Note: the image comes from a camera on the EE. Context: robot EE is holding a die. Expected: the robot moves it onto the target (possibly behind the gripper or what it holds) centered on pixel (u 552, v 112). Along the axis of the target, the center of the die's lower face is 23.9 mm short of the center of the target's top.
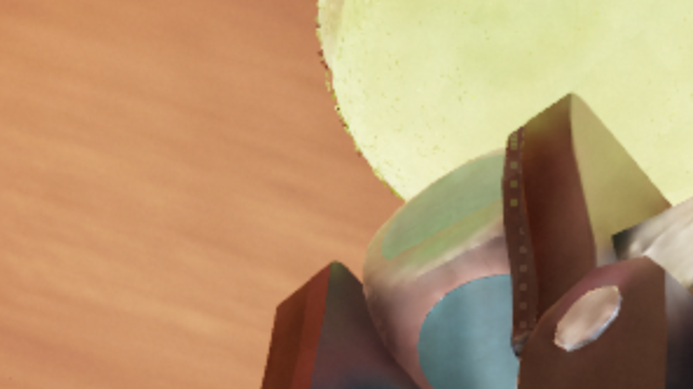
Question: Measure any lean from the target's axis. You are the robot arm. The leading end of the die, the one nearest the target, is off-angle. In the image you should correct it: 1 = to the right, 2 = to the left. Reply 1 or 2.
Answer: 1
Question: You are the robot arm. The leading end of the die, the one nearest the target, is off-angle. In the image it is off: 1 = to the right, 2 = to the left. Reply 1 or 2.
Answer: 2
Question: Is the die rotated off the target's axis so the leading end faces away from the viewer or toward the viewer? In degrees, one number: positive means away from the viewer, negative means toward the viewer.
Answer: 5
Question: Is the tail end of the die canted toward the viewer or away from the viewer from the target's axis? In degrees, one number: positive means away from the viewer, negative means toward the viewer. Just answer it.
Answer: -5
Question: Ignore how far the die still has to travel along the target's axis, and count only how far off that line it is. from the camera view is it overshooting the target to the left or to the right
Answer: to the left
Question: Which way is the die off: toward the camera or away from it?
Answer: Away from the camera, 2.0 mm.
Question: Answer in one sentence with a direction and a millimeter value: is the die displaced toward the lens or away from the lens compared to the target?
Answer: It is displaced 2.0 mm away from the lens.
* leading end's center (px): [510, 235]
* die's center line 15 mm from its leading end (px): [505, 307]
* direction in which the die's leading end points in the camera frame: [0.10, -0.45, 0.89]
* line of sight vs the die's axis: 26°
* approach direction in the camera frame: [0.17, -0.51, 0.84]
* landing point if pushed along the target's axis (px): [535, 126]
